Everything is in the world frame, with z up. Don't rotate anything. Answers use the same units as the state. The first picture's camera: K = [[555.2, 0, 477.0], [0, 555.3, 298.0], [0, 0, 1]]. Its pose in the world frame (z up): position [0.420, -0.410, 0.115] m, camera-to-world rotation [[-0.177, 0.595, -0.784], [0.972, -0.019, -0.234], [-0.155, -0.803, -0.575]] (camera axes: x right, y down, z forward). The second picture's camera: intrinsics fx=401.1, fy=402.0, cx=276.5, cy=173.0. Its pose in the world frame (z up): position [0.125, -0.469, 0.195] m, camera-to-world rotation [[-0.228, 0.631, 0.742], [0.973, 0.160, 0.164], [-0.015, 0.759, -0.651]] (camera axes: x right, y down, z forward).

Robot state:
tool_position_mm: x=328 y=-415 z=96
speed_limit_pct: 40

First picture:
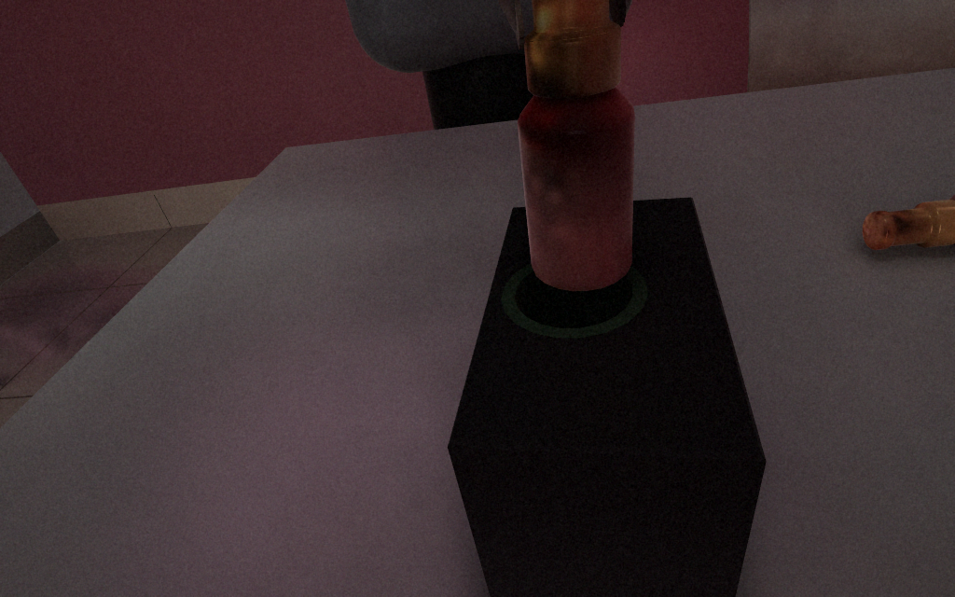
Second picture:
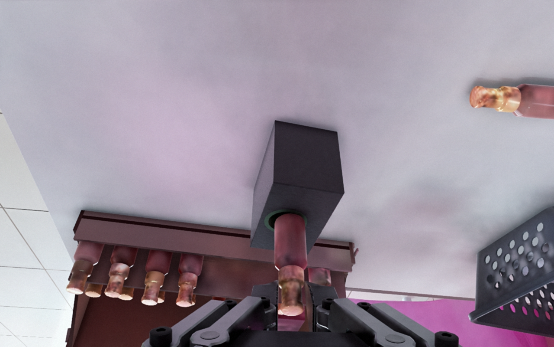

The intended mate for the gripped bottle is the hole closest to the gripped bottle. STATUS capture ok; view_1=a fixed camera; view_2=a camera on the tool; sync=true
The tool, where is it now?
x=328 y=-415 z=96

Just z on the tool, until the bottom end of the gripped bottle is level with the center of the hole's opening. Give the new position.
x=328 y=-415 z=94
